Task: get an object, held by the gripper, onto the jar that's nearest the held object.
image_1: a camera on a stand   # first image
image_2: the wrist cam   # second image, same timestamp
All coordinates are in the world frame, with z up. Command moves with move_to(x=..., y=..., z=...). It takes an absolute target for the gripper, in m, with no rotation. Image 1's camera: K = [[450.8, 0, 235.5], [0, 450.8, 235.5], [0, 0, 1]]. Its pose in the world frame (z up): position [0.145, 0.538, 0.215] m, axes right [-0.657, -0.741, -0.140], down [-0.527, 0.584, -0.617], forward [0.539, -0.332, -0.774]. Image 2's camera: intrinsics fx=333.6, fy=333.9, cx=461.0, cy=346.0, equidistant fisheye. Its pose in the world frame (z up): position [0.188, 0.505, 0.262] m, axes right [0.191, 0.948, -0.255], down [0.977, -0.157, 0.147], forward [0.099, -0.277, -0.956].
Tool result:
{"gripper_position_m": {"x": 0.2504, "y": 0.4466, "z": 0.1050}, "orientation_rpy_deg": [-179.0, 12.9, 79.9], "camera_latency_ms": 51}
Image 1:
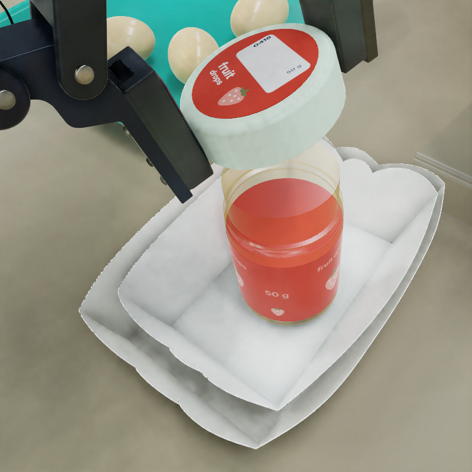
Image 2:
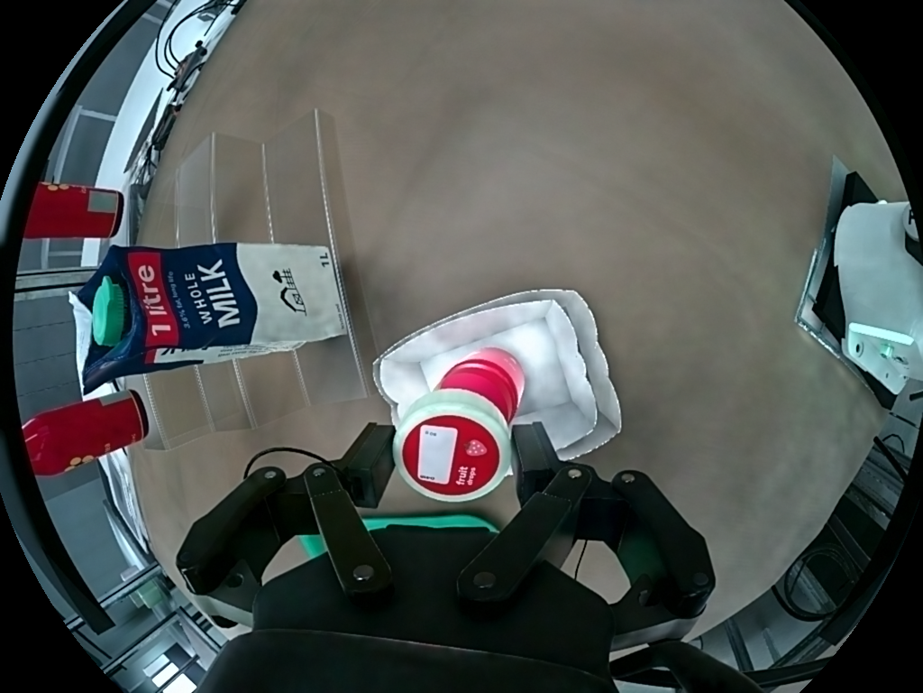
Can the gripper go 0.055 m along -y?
move_to(x=0.2504, y=0.3916, z=0.1050)
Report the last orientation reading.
[-179.0, 12.9, 79.9]
